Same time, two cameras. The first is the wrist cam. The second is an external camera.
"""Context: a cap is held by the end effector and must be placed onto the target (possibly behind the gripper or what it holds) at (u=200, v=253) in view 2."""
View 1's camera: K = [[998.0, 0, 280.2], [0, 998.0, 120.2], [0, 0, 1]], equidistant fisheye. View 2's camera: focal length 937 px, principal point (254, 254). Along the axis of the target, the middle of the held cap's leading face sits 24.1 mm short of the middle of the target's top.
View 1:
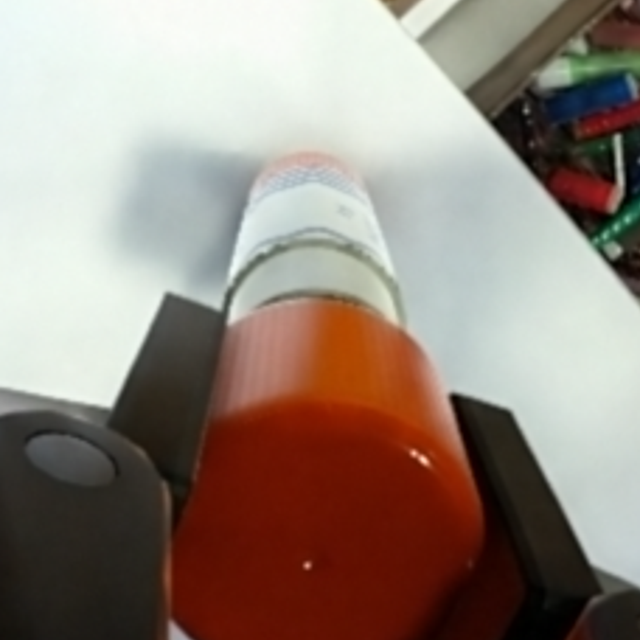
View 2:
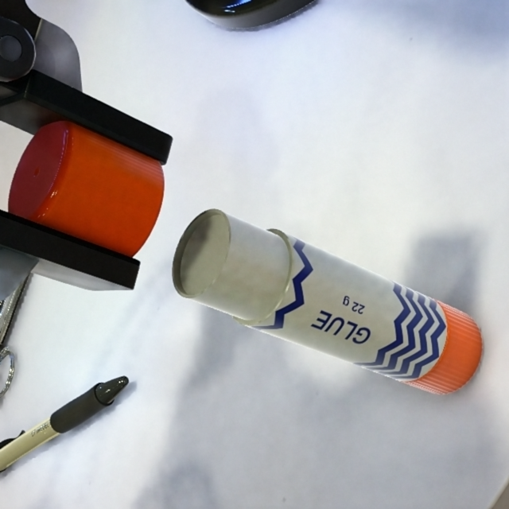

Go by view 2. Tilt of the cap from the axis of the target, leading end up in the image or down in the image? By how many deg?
0°
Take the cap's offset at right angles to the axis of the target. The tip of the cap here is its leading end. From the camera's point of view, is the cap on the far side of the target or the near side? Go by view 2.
The near side
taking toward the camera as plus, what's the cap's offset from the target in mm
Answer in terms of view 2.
+3 mm
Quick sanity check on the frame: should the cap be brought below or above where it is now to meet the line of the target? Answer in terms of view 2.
Below
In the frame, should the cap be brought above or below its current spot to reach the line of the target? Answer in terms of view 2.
Below
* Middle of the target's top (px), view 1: (314, 378)
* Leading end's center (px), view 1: (311, 427)
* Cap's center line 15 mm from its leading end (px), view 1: (312, 501)
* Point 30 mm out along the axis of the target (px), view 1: (317, 495)
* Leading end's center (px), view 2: (130, 211)
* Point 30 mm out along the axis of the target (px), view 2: (98, 212)
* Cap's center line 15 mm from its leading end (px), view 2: (74, 188)
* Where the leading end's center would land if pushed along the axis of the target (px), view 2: (211, 244)
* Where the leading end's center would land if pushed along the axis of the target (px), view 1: (310, 345)
